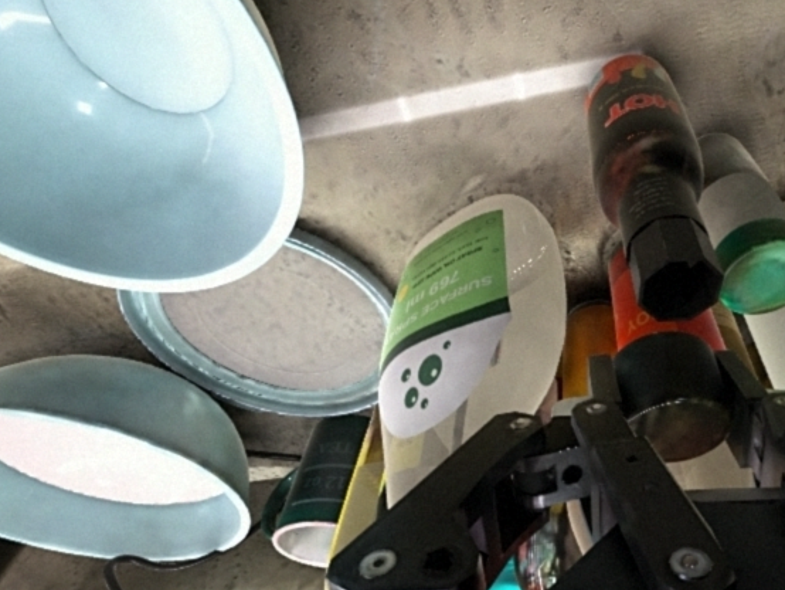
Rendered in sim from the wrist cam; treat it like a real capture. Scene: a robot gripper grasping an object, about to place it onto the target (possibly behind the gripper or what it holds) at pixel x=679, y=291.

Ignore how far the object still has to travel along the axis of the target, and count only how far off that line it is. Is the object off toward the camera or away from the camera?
away from the camera
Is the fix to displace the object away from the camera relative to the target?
No
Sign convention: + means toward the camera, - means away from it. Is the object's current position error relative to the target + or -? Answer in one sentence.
The error is -.
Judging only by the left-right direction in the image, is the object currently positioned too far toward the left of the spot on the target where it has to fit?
Yes
